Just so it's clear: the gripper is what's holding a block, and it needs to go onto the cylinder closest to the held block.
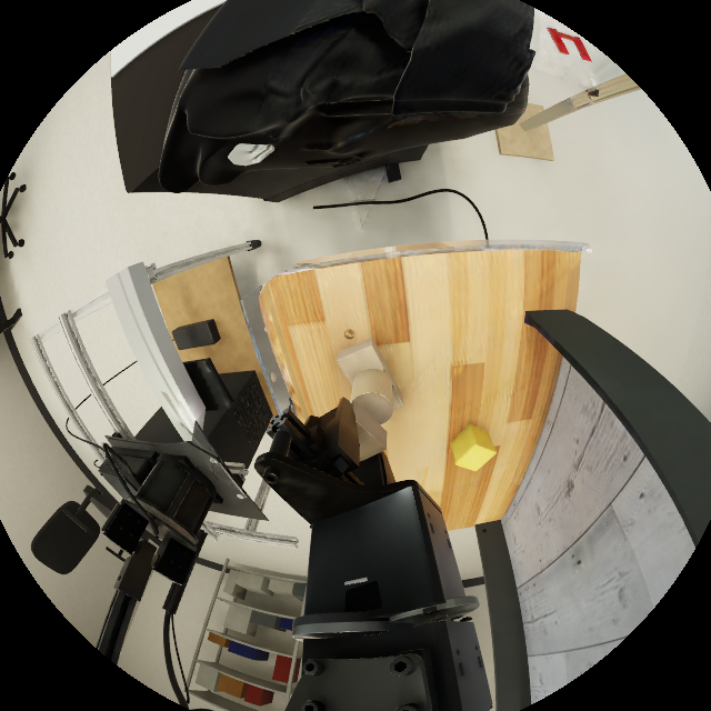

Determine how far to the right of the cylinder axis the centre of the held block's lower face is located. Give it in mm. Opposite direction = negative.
-10.9
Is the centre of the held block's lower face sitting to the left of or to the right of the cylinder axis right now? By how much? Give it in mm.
10.9 mm left
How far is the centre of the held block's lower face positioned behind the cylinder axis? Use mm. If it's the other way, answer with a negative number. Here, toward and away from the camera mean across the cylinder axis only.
-3.0
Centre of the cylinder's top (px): (371, 410)
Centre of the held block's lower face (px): (352, 427)
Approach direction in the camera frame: [0.08, -0.47, 0.88]
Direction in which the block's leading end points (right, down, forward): [0.11, -0.47, 0.88]
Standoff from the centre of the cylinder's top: 21.6 mm
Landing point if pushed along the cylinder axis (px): (355, 405)
